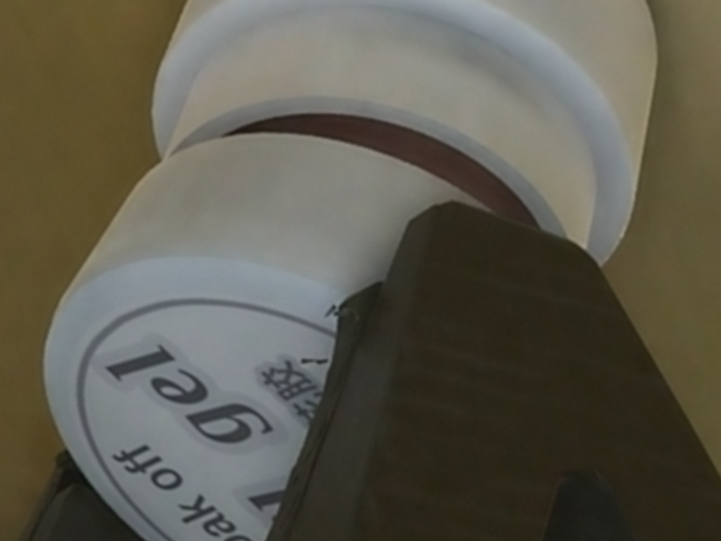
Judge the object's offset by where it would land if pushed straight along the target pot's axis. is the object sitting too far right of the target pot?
yes
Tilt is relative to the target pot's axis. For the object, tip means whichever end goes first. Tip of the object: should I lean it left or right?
Left.
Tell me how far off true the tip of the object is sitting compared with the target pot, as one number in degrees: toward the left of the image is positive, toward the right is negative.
-9°
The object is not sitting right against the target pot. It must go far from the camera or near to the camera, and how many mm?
Far from the camera, by 2.2 mm.
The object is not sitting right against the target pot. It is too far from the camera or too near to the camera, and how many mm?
Too near to the camera, by 2.2 mm.
